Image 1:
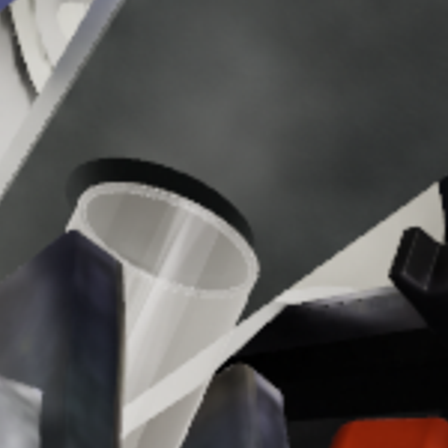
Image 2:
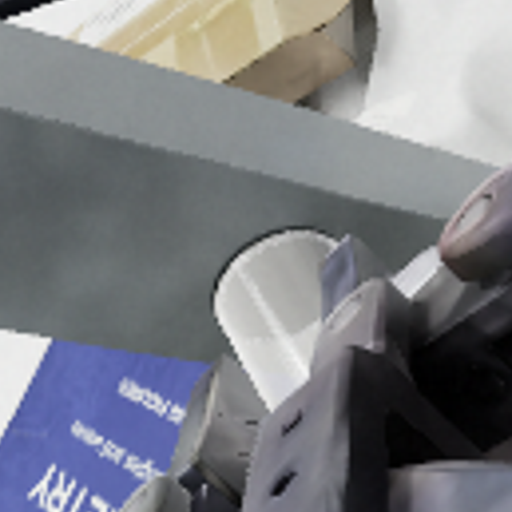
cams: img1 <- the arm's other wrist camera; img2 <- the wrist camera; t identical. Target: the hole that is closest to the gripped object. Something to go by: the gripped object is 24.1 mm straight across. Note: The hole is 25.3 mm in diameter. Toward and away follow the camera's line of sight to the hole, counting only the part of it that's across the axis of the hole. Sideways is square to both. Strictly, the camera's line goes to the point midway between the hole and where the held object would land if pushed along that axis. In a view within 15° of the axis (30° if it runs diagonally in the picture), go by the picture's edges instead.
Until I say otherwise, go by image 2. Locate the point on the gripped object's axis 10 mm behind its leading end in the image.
(305, 326)
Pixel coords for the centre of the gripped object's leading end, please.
(283, 288)
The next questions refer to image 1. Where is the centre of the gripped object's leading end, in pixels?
(167, 240)
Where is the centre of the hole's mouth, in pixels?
(158, 220)
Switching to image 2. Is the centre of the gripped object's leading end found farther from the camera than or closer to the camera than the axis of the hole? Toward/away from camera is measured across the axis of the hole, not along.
closer
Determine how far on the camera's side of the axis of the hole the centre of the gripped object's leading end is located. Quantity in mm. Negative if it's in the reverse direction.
2.4
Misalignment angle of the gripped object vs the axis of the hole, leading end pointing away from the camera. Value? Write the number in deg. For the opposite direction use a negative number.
-4
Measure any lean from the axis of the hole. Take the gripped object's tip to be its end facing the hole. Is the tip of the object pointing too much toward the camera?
Yes
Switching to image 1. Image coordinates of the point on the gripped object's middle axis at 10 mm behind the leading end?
(137, 307)
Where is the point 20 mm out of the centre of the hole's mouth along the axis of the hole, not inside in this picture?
(104, 355)
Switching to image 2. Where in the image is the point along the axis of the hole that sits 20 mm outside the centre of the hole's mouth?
(323, 361)
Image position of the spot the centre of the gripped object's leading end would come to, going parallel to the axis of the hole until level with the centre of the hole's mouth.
(277, 279)
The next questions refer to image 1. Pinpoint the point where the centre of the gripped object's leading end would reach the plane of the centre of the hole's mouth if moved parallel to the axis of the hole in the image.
(175, 221)
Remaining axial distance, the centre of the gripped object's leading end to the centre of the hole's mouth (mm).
2.9 mm
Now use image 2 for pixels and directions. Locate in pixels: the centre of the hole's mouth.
(282, 288)
